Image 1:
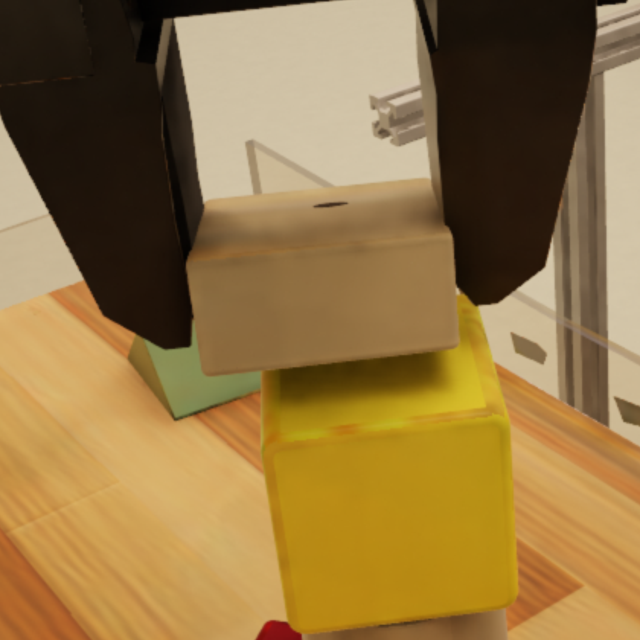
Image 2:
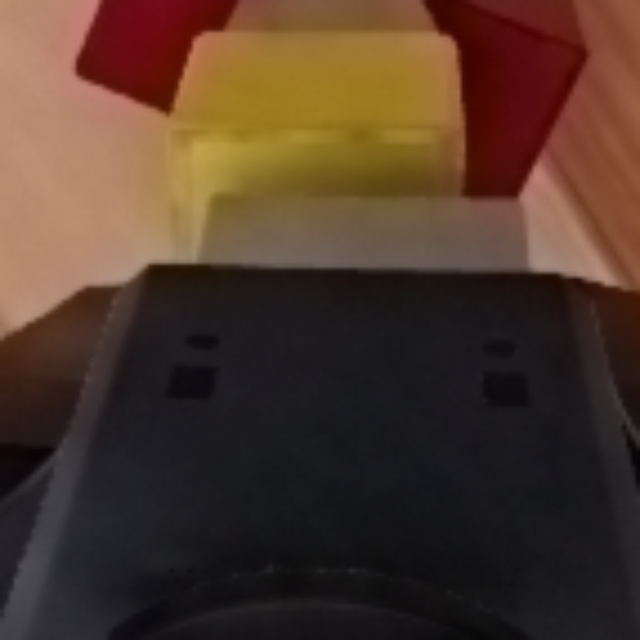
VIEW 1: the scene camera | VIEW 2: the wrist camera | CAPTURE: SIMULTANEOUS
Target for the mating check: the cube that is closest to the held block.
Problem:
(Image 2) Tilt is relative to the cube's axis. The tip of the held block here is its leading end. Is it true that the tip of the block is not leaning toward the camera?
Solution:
No

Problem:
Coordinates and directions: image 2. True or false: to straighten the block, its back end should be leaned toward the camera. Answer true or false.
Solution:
true

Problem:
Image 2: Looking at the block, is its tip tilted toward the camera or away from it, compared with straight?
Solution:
toward

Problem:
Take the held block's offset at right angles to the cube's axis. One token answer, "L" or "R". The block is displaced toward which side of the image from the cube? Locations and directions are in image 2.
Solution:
R

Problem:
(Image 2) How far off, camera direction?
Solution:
3.1 mm too far from the camera.
